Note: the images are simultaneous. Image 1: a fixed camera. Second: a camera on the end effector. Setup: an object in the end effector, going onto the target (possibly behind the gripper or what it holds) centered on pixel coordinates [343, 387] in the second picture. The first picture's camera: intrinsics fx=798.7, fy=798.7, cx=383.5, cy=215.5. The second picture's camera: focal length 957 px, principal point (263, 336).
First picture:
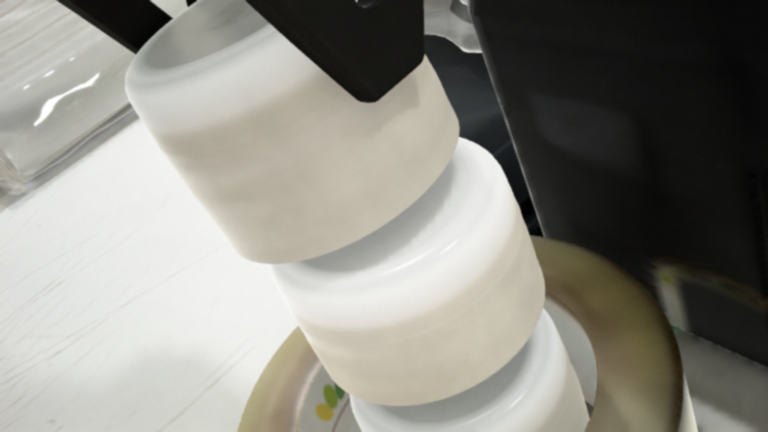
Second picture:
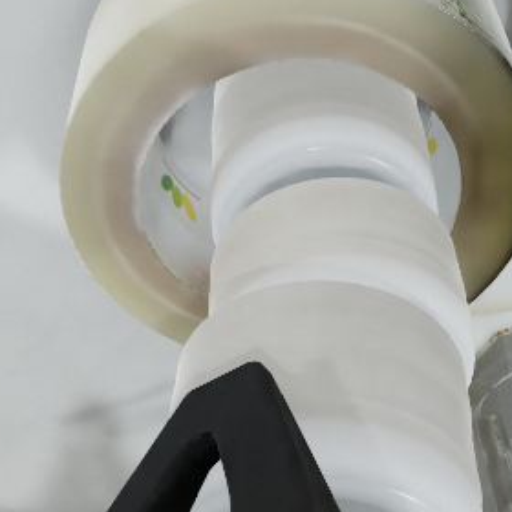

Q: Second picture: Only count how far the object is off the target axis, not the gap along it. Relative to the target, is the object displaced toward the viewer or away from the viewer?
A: Toward the viewer
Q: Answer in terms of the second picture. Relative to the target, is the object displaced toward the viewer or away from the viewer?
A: Toward the viewer
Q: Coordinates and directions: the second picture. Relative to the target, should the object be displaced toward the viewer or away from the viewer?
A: Away from the viewer
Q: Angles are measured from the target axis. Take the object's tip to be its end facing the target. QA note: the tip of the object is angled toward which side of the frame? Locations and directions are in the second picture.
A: Right
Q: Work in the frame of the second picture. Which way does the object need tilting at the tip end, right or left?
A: Left
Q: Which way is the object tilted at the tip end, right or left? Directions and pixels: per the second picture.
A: Right
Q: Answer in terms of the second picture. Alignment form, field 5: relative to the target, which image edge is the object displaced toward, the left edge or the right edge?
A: Left edge
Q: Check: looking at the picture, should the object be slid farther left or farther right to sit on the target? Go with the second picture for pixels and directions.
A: Farther right
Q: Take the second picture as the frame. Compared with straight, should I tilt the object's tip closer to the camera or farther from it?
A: Closer to the camera.
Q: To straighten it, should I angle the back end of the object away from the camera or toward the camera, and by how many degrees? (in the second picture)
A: Away from the camera, 3 degrees
